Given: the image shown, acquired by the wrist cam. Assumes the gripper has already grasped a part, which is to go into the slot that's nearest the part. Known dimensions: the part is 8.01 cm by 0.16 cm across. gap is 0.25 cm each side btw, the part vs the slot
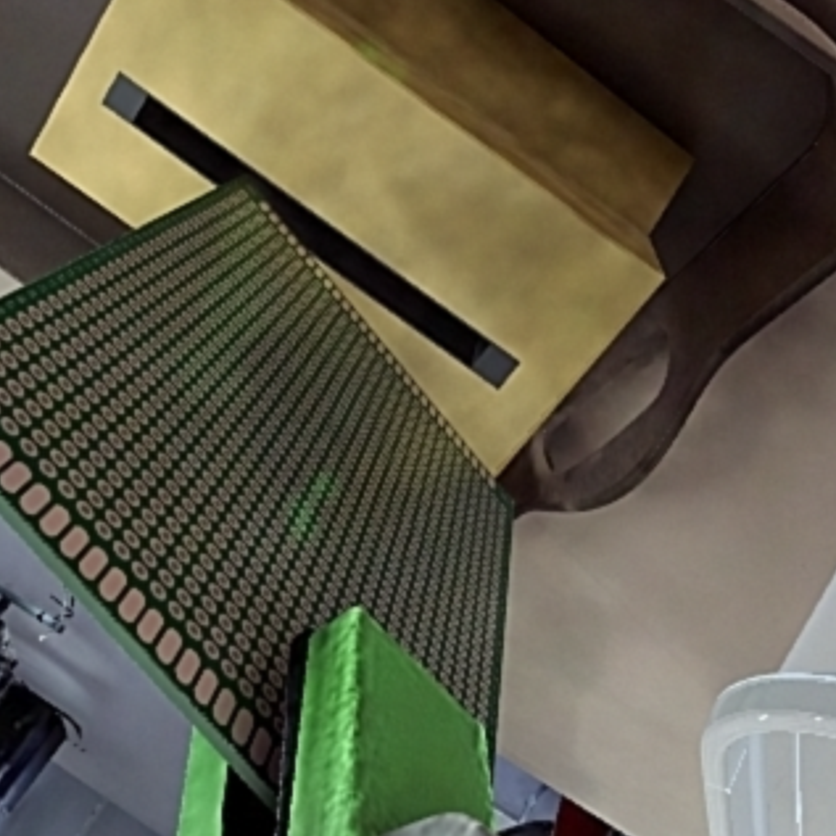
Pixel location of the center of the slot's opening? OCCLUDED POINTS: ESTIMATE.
[312, 233]
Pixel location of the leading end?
[380, 345]
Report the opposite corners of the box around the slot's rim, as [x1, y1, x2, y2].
[132, 94, 490, 367]
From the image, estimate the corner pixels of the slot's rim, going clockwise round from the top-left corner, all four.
[147, 94], [490, 343], [471, 367], [132, 122]
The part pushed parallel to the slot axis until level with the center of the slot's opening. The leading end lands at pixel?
[395, 314]
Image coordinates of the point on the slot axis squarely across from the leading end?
[288, 257]
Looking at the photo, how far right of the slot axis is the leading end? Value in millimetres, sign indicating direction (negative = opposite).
17.4
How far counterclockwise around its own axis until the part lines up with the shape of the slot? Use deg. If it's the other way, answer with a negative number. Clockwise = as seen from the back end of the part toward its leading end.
15.2
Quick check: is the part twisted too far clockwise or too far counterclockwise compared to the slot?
clockwise
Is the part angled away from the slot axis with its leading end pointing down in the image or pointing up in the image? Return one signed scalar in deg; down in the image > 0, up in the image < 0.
0.7
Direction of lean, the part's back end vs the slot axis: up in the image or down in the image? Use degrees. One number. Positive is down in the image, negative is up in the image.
-0.7
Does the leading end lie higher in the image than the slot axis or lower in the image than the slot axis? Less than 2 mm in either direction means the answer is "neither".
lower
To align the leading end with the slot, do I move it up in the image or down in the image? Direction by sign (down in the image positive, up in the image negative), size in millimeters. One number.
-16.0
